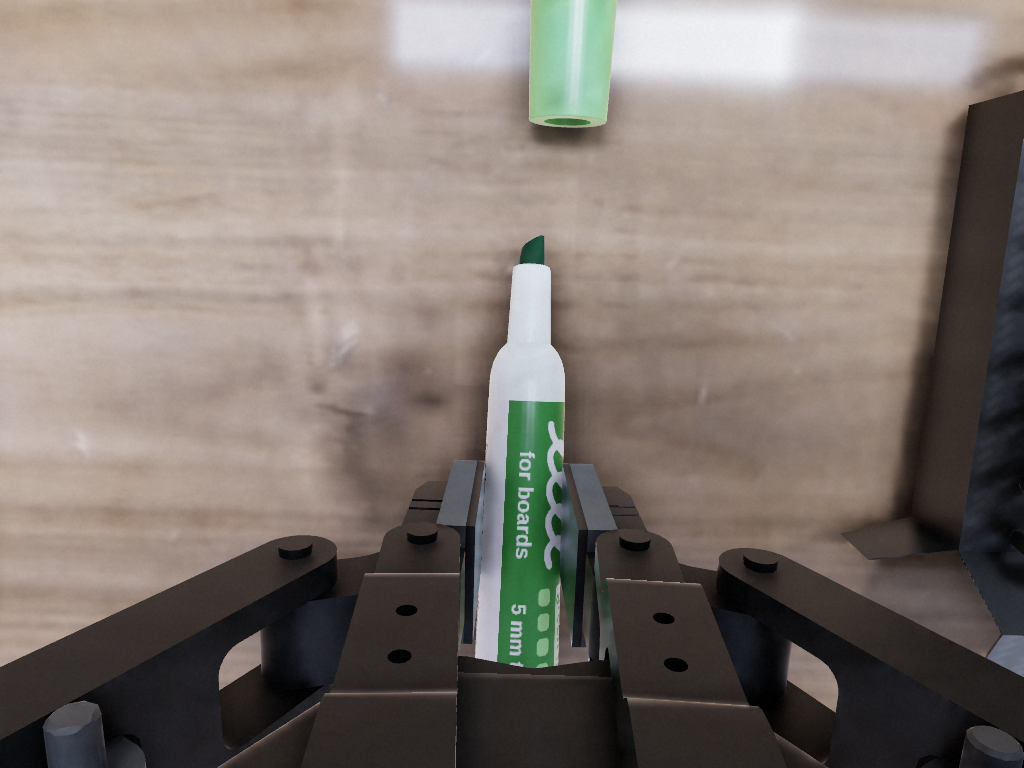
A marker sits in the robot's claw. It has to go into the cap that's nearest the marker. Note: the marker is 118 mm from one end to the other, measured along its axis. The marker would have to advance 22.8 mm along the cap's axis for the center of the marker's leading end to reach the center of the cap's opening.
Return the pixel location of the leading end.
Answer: (537, 235)

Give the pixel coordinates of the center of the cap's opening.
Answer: (567, 121)

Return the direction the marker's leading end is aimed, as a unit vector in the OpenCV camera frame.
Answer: [0.04, -1.00, 0.01]

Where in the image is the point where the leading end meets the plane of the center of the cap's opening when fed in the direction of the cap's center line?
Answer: (542, 122)

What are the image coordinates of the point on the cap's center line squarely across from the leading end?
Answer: (561, 236)

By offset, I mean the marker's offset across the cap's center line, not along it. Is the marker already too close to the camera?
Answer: No

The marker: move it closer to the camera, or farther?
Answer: Closer

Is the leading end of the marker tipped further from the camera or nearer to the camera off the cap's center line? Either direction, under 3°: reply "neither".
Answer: Further

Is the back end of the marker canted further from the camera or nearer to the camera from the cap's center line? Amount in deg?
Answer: 12° nearer

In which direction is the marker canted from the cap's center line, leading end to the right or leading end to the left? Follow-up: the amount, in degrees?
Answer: 1° left
